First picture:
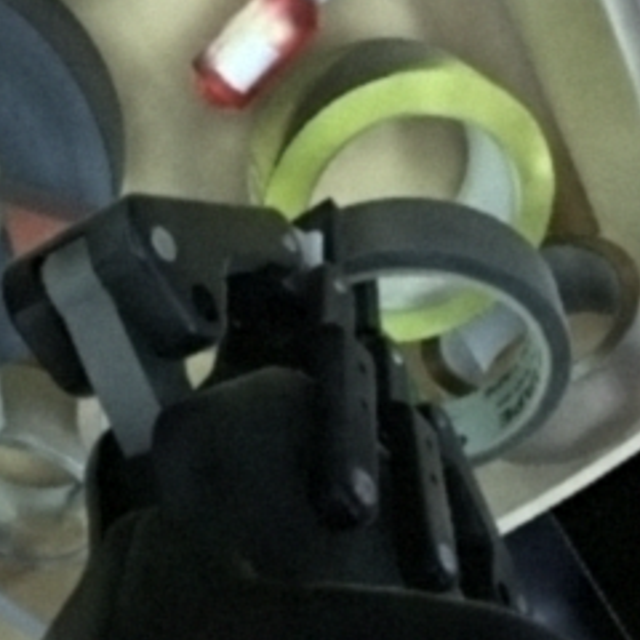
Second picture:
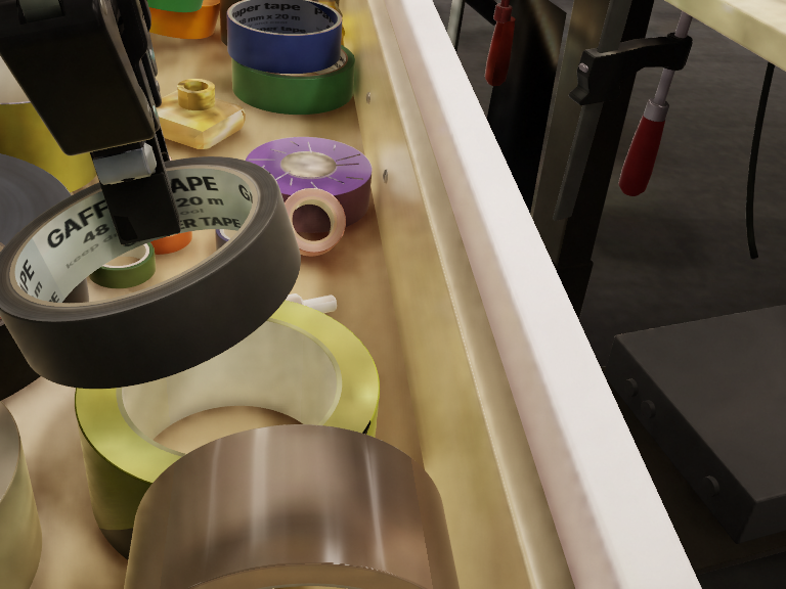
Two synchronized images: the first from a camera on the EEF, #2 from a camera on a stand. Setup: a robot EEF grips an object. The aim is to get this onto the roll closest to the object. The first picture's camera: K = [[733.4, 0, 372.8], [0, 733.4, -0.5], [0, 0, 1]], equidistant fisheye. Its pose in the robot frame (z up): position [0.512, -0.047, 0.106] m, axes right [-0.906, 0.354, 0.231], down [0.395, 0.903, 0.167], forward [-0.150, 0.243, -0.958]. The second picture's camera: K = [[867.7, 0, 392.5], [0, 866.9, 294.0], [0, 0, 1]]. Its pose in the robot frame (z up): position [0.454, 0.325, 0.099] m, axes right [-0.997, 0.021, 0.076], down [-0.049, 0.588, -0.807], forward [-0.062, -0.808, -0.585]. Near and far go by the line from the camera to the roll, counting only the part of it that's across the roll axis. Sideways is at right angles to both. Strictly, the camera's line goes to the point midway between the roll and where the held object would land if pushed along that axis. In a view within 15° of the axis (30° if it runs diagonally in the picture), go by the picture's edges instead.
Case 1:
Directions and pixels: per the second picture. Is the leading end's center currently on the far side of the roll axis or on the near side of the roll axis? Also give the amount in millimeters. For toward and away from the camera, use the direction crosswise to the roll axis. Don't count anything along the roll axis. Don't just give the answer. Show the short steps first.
The second picture: leading end at (163, 292), roll at (231, 380)
The first picture: leading end at (405, 325), roll at (415, 217)
Let g be the gap along the axis, d the offset away from the second picture's camera, and s the offset to the right in the second picture
s ≈ -20.7 mm
In the second picture it looks 29.8 mm out along the axis: 0.75 g + 0.66 d + 0.03 s = 29.8
In the first picture it looks 26.4 mm out along the axis: 0.52 g - 0.85 d - 0.04 s = 26.4
Solving: g = 43.6 mm, d = -3.4 mm
Answer: 3.4 mm to the near side
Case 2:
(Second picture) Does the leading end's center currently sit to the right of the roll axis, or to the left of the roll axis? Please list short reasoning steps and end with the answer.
Leading end at (163, 292), roll at (231, 380)
Gap along the axis ≈ 43.5 mm
Pushed straight on, it lands at (173, 391)
Its miss has a component of 58.9 px left
Scale that way ≈ 2.85 px/mm
Offset = 58.9 / 2.85 = 20.7 mm
Answer: left
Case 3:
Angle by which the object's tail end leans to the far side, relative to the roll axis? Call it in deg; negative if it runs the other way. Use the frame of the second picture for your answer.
+4
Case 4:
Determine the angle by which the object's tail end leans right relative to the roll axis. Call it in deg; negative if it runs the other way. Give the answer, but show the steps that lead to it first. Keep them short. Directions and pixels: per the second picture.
Leading end at (163, 292)
20 mm back along its center line: (141, 241)
If it were straight, that would be at (158, 240)
The difference has a component of 18.0 px left
At about 3.31 px/mm, that's 18.0 / 3.31 = 5.4 mm
Its tail end leans asin(5.4 / 20) = 16° that way, so its leading end points right
Answer: -16
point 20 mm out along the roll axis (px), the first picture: (433, 244)
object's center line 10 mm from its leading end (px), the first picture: (405, 347)
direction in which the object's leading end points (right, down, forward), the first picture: [0.04, -0.26, 0.96]
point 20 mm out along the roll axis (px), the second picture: (229, 337)
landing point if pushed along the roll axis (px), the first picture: (372, 257)
